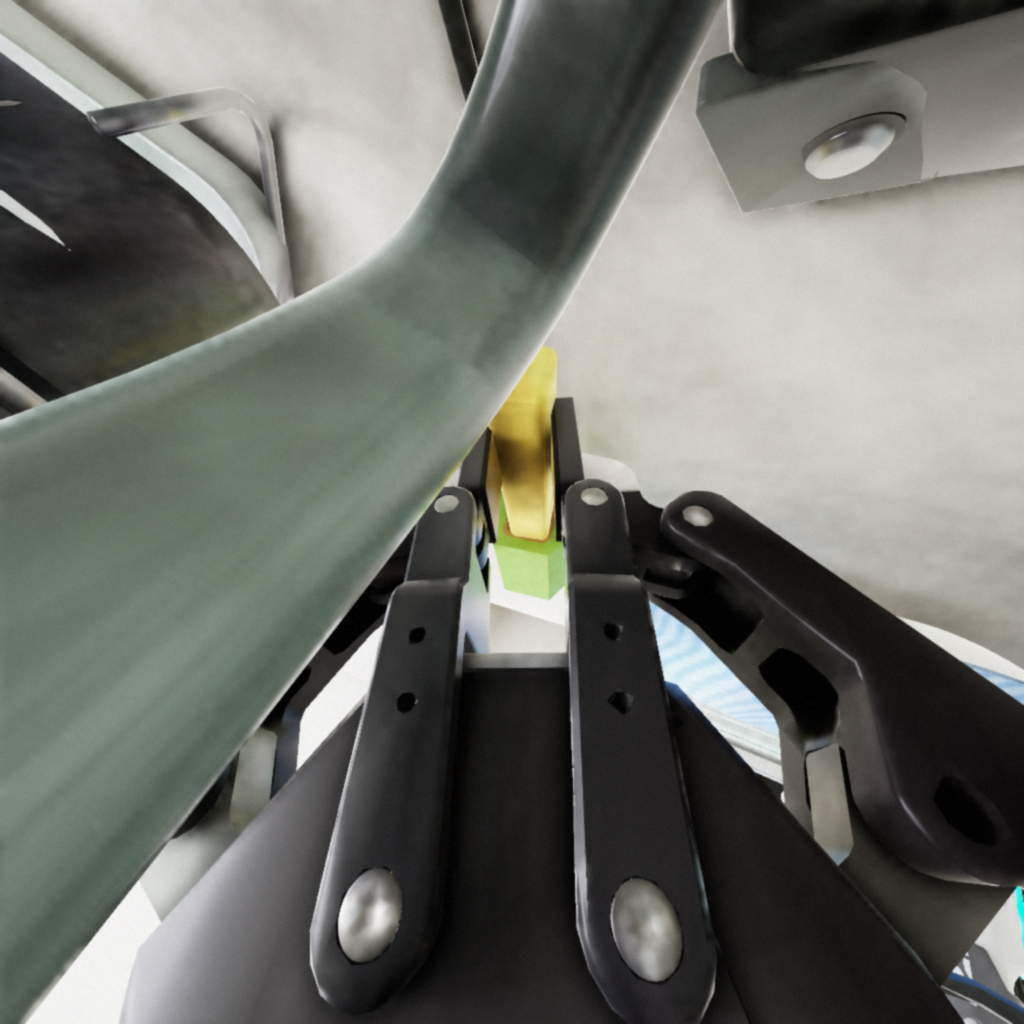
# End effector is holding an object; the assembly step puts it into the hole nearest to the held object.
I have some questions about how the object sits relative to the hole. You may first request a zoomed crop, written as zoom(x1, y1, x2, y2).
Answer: zoom(370, 350, 690, 670)
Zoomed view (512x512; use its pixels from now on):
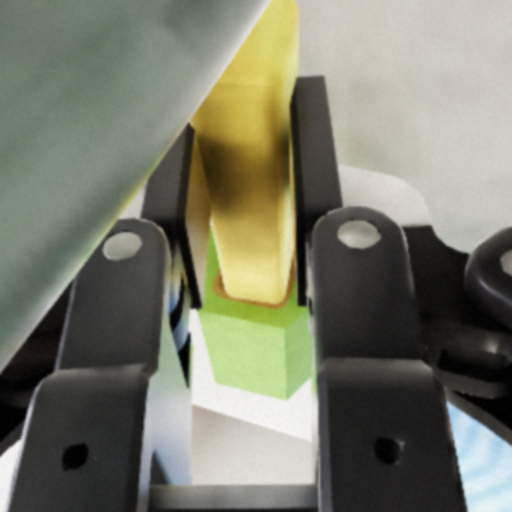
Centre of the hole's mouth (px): (260, 259)
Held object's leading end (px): (261, 266)
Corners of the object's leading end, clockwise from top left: (241, 228), (294, 235), (282, 307), (225, 299)
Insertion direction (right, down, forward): [0.10, 0.61, 0.78]
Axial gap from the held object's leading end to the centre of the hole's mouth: 1 mm
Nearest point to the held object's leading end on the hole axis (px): (260, 257)
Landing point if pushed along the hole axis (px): (261, 269)
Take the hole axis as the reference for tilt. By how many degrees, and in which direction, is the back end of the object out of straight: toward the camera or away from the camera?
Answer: 7°, toward the camera
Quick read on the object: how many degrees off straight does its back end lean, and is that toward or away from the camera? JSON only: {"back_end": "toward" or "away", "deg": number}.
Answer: {"back_end": "toward", "deg": 7}
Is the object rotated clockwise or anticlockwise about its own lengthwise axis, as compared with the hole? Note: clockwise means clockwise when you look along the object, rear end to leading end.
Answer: Anticlockwise
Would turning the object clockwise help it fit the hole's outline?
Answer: Yes.
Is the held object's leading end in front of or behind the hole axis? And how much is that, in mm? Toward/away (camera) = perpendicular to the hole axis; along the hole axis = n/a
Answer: 3 mm in front
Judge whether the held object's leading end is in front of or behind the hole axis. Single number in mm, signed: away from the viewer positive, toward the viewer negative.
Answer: -3
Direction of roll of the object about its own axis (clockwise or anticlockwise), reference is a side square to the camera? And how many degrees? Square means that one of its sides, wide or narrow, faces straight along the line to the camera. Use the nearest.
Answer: 14° clockwise
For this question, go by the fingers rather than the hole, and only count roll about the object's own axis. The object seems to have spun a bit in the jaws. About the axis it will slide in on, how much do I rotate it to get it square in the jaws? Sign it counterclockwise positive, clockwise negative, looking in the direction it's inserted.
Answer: 11°
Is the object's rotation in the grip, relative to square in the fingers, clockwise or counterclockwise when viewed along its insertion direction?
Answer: Clockwise
